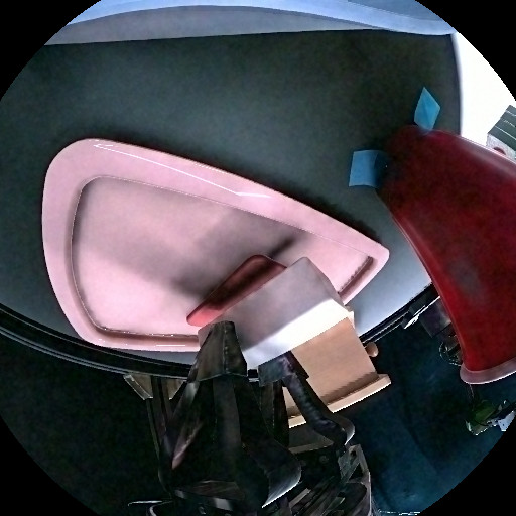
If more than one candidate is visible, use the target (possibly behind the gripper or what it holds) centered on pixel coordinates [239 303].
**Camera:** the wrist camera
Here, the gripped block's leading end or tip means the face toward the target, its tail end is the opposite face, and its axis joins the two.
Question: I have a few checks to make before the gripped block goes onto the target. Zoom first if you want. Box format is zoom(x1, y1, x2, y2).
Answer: zoom(110, 140, 390, 420)
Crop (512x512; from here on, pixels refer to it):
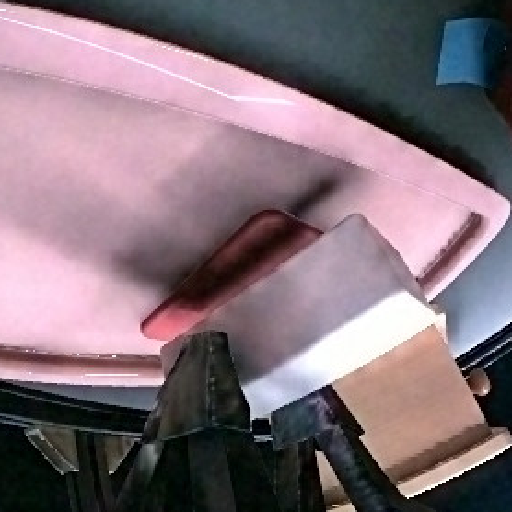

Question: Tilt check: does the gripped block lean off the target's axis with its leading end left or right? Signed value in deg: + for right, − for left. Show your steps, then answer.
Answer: Leading end at [275, 301]
20 mm back along its center line: [297, 362]
If it were straight, that would be at [297, 362]
The difference has a component of 0.8 px left
At about 3.77 px/mm, that's 0.8 / 3.77 = 0.2 mm
Its tail end leans asin(0.2 / 20) = 1° that way, so its leading end points right
Answer: +1

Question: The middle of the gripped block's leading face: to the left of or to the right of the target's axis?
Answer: Right

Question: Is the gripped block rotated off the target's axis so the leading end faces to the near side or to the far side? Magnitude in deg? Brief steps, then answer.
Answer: Leading end at [275, 301]
20 mm back along its center line: [297, 362]
If it were straight, that would be at [297, 362]
The difference has a component of 0.5 px to the near side
At about 1.14 px/mm, that's 0.5 / 1.14 = 0.4 mm
Its tail end leans asin(0.4 / 20) = 1° that way, so its leading end points to the far side
Answer: 1° to the far side

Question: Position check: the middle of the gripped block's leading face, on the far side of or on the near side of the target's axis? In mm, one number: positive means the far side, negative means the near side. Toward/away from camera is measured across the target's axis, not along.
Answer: -21.5

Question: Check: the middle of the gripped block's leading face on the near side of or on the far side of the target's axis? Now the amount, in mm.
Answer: 21.5 mm to the near side

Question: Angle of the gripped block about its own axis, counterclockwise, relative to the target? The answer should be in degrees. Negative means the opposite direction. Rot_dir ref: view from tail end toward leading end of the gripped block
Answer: -7

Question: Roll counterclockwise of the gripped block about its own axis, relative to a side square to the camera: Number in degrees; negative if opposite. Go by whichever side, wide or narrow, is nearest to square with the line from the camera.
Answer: +28

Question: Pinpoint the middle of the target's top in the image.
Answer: [237, 298]

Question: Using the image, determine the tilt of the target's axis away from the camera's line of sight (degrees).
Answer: 60

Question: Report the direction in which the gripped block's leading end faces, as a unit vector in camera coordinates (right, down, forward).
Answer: [-0.28, -0.70, 0.66]

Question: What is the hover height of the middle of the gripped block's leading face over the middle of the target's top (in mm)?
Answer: 17.1

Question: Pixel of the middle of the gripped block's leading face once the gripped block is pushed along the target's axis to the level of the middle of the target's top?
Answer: [258, 255]
